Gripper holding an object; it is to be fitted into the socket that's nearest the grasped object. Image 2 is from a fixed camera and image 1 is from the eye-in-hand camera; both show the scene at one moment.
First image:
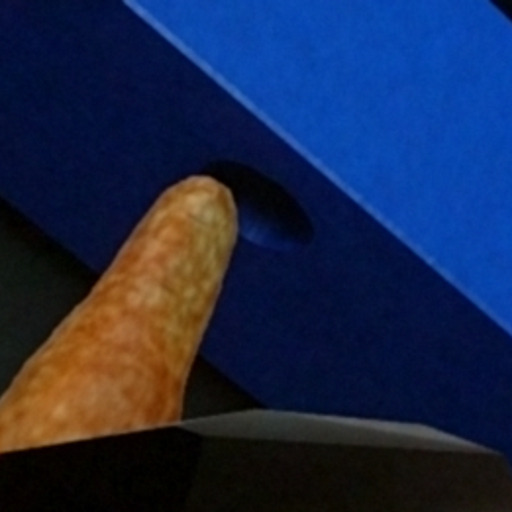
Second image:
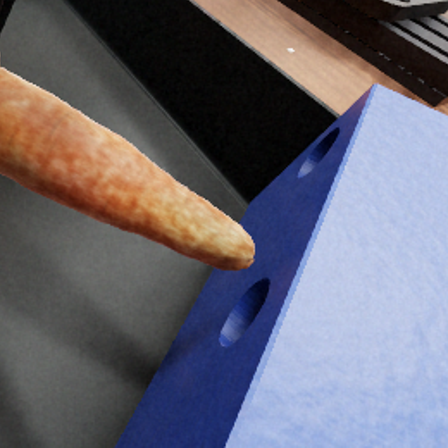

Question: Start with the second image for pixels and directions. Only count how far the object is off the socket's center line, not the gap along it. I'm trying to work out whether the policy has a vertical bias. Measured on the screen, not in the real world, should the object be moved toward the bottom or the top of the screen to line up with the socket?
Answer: Bottom
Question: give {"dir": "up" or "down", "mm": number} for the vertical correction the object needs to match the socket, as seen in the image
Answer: {"dir": "down", "mm": 7.9}
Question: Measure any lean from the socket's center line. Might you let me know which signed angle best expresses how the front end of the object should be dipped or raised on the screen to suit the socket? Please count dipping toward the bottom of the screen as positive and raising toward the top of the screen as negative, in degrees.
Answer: +7.8°
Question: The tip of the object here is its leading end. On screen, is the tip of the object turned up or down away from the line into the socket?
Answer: up
